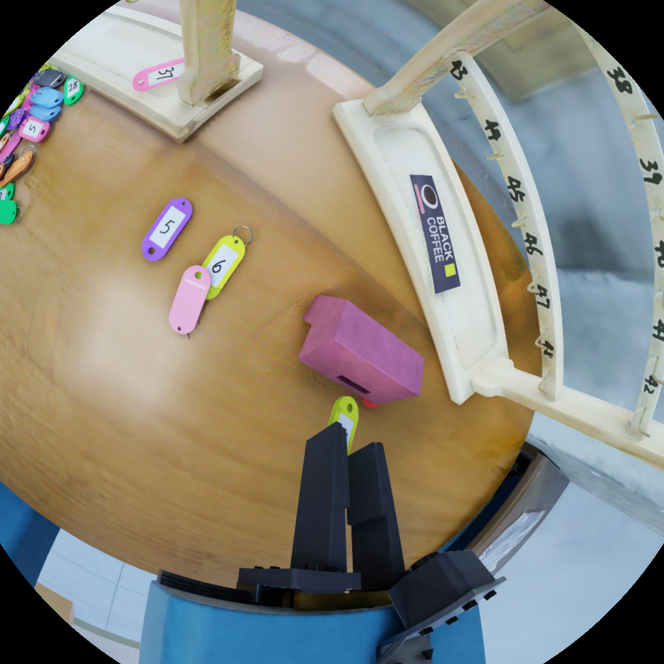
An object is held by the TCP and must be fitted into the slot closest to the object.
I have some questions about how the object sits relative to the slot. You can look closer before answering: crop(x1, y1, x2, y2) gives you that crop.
crop(310, 340, 410, 440)
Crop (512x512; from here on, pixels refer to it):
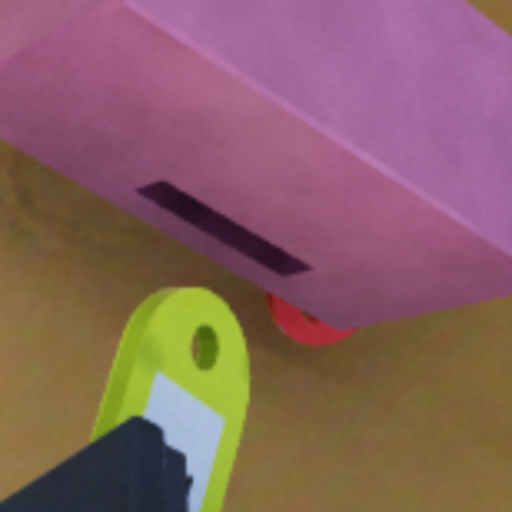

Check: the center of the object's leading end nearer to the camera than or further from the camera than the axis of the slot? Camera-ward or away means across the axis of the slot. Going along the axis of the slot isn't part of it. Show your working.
Leading end at (208, 297), slot at (226, 230)
Gap along the axis ≈ 9.9 mm
Pushed straight in, it lands at (230, 221)
Its miss has a component of 9.9 px nearer to the camera
Scale that way ≈ 3.45 px/mm
Offset = 9.9 / 3.45 = 2.9 mm
Answer: nearer

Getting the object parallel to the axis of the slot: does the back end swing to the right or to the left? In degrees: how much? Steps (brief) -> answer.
Leading end at (208, 297)
10 mm back along its center line: (186, 376)
If it were straight, that would be at (185, 376)
The difference has a component of 0.9 px to the right
At about 9.0 px/mm, that's 0.9 / 9.0 = 0.1 mm
Its back end leans asin(0.1 / 10) = 1° that way, so its leading end points to the left
Answer: 1° left

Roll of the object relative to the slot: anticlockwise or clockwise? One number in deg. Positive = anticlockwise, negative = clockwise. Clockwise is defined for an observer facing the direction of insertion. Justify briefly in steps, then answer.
Across its leading end, its midline runs from (198, 297) to (219, 296)
Matched to the slot, that would run from (200, 299) to (216, 295)
So it's rolled about 17° clockwise
Answer: -17

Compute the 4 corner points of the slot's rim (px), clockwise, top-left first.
(132, 190), (162, 179), (315, 269), (283, 276)

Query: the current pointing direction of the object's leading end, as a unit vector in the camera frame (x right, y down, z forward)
[0.27, -0.78, 0.57]

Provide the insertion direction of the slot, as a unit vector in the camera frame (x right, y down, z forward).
[0.28, -0.79, 0.55]
